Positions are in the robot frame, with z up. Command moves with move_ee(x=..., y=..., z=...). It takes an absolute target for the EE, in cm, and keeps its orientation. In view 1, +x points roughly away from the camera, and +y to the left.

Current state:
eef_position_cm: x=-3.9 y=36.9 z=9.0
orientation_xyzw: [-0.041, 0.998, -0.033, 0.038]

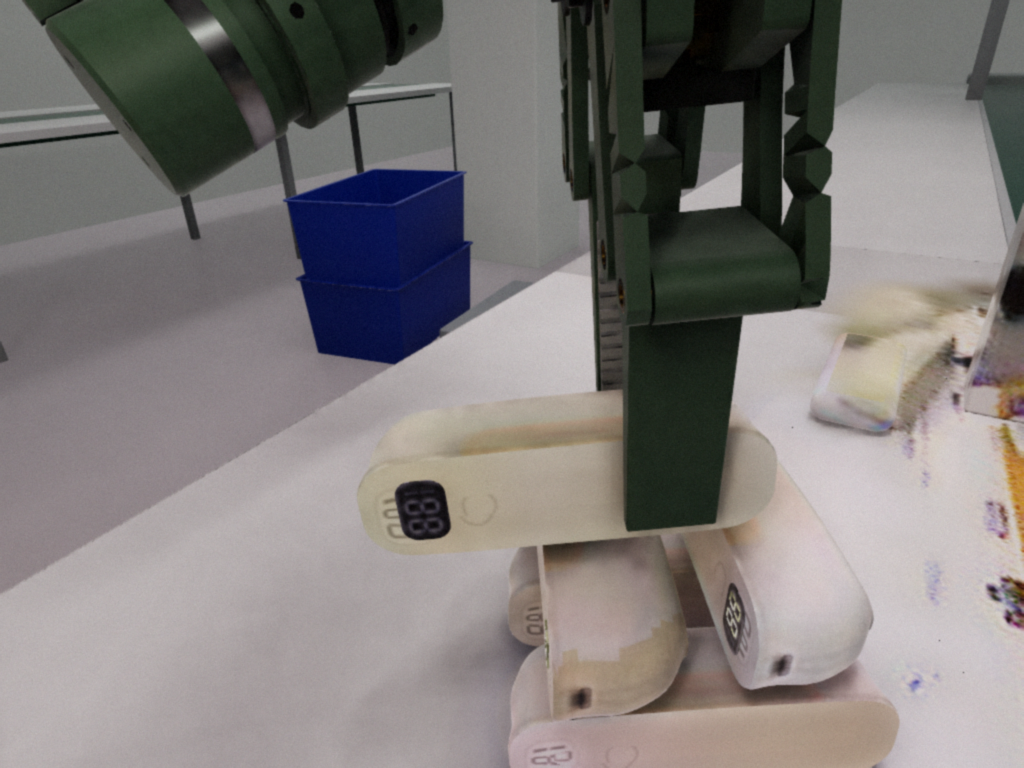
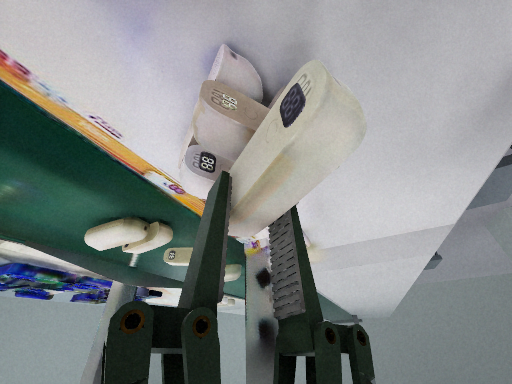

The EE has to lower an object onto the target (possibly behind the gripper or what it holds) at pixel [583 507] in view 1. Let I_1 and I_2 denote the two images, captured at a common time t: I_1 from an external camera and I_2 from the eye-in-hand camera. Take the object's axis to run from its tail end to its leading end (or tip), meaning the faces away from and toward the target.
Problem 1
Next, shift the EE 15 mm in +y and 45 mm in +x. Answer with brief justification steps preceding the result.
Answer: Now at x=-3.9 y=36.9 z=9.0
Move by x=4.5 y=1.5 z=0.0
x: -3.9 + 4.5 = 0.6
y: 36.9 + 1.5 = 38.4
z: 9.0 + 0.0 = 9.0
Answer: move_ee(x=0.6, y=38.4, z=9.0)
